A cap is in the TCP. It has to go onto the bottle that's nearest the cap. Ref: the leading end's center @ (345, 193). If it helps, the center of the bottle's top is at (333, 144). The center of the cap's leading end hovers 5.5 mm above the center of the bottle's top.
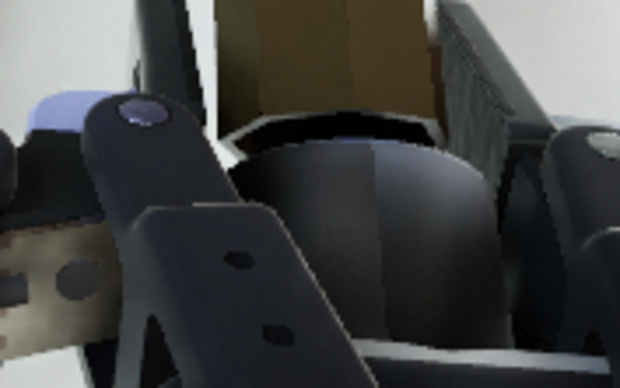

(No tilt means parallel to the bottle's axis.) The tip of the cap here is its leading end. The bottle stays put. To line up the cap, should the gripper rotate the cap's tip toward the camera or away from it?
Rotate the tip 9° toward the camera.
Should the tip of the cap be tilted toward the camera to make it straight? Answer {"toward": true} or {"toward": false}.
{"toward": true}
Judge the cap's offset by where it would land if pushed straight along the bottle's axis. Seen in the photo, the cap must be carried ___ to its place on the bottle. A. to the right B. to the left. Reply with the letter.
B
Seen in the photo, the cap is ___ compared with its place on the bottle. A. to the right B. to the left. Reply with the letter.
A
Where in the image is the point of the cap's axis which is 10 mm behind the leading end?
(350, 280)
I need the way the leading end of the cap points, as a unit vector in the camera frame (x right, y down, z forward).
[0.07, -0.85, 0.53]
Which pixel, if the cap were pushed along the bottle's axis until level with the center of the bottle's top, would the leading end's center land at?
(341, 145)
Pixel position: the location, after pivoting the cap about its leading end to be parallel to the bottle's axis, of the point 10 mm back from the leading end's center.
(351, 284)
